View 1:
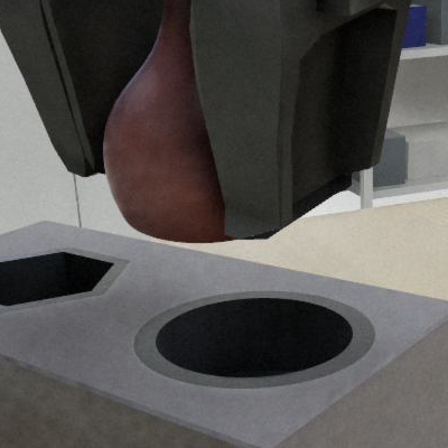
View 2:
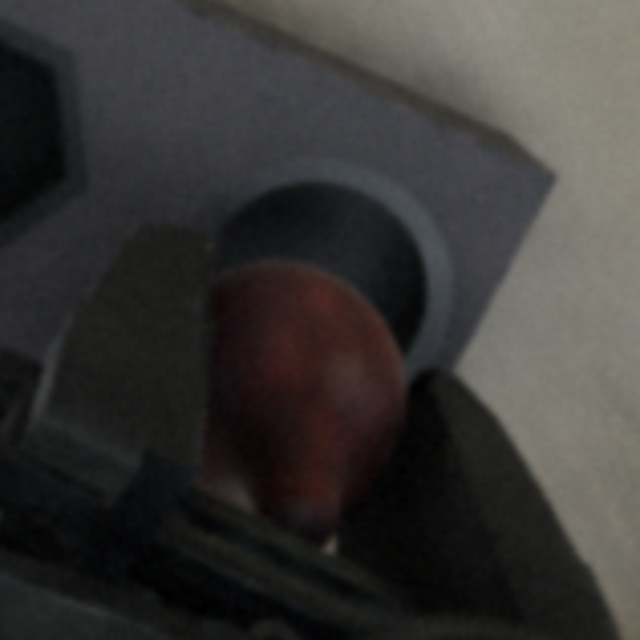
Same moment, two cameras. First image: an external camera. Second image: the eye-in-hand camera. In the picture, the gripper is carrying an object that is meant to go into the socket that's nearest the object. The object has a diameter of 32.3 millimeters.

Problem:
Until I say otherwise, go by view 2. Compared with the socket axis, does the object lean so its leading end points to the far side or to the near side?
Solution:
Near side
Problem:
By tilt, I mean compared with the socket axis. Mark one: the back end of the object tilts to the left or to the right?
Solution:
right
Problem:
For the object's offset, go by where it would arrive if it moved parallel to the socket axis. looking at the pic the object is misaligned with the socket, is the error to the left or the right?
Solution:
to the left
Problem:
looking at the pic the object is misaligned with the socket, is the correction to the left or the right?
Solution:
to the right
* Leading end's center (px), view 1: (206, 206)
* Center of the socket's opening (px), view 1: (253, 333)
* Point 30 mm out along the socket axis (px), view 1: (244, 166)
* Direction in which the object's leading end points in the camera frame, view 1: [0.04, 0.87, 0.49]
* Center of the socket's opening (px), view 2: (313, 291)
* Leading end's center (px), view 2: (272, 355)
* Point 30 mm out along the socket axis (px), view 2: (323, 359)
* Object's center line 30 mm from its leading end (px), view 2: (291, 480)
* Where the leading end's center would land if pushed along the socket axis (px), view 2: (271, 302)
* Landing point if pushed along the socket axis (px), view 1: (215, 336)
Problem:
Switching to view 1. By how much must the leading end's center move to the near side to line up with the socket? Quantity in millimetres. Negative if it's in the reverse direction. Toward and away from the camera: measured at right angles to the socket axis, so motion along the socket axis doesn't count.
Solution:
-0.1
